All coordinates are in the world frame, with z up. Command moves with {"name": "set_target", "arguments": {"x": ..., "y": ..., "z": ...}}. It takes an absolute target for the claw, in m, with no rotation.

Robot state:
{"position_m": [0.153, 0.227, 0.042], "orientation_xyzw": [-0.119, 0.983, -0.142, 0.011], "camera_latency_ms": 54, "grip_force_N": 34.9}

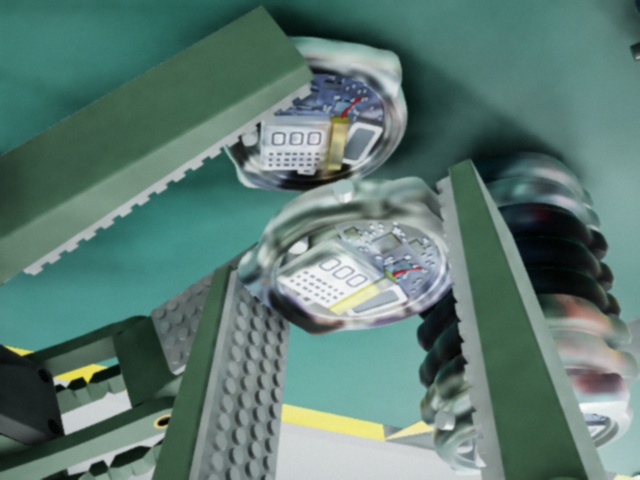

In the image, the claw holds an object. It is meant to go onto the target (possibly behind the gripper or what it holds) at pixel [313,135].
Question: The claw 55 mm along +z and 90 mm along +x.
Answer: {"name": "set_target", "arguments": {"x": 0.243, "y": 0.227, "z": 0.097}}
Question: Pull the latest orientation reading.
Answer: [-0.119, 0.983, -0.142, 0.011]
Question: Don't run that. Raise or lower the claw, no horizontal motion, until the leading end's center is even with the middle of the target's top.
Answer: {"name": "set_target", "arguments": {"x": 0.153, "y": 0.227, "z": 0.014}}
